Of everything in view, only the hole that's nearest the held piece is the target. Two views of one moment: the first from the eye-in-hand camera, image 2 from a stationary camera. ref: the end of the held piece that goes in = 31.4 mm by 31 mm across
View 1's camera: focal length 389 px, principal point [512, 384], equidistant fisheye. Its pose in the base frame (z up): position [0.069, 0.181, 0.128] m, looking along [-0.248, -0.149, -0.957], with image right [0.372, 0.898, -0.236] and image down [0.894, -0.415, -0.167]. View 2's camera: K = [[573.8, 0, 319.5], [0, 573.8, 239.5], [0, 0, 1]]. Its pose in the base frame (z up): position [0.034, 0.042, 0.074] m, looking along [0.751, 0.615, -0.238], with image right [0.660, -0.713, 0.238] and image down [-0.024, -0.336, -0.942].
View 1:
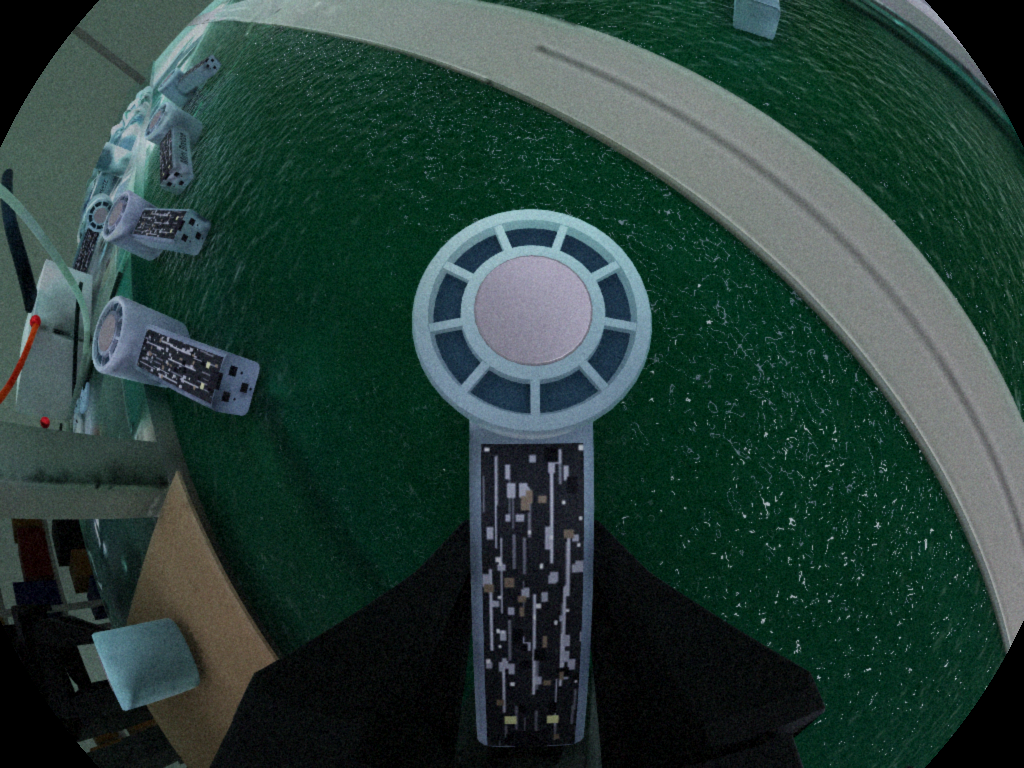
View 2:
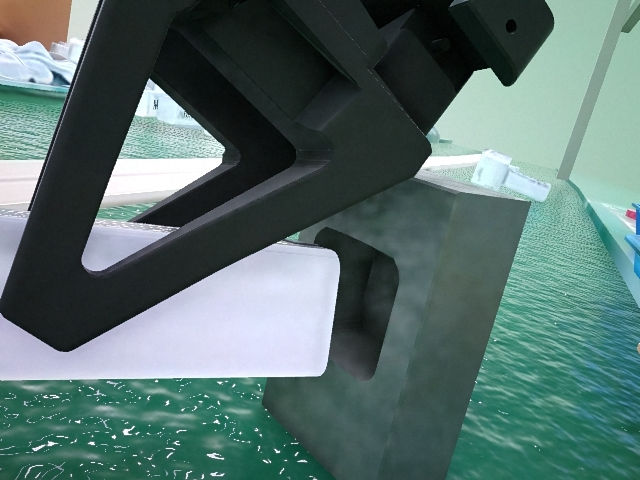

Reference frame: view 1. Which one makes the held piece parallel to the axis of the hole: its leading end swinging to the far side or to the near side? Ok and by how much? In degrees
near side, 4.5°
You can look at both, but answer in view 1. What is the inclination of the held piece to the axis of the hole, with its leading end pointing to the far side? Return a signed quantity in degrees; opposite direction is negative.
4.5
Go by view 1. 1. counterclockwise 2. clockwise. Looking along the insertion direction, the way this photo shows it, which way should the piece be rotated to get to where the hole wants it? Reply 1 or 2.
2
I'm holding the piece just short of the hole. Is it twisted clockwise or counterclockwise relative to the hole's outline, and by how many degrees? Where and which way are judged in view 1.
Counterclockwise, 11.3 degrees.
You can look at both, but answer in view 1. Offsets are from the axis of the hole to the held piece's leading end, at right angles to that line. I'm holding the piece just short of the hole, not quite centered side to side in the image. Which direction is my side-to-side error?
Rightward.
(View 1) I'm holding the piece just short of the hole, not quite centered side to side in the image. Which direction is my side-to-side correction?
Leftward.
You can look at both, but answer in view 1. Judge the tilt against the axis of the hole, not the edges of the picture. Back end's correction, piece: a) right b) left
b
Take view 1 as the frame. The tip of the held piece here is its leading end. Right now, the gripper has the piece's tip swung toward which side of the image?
Left
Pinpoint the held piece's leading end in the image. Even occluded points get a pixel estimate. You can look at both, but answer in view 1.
[529, 718]
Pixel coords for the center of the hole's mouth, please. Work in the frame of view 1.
[514, 739]
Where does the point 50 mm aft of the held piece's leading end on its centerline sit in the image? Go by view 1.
[530, 582]
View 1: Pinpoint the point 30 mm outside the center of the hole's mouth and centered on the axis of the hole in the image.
[491, 668]
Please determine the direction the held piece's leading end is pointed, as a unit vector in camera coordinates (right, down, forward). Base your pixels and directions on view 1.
[0.01, 0.98, -0.18]
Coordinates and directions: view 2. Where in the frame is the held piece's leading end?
[305, 303]
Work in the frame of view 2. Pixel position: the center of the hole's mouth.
[342, 300]
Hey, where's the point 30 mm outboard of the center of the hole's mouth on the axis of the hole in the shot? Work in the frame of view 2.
[242, 305]
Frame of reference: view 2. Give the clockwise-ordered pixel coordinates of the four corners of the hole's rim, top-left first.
[318, 220], [404, 261], [370, 389], [292, 331]
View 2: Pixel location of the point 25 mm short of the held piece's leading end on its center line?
[210, 298]
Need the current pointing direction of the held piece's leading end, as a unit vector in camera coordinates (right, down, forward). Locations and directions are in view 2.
[0.88, 0.10, 0.46]
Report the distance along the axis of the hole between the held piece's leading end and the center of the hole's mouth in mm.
6.9 mm
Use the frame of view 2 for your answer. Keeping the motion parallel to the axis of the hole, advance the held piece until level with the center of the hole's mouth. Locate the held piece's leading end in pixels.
[325, 302]
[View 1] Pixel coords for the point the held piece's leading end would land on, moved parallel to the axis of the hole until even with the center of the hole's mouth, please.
[534, 733]
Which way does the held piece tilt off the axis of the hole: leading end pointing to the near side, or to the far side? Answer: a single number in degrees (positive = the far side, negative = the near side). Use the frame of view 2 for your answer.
-11.5
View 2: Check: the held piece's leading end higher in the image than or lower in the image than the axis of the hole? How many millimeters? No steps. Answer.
lower, 0.2 mm
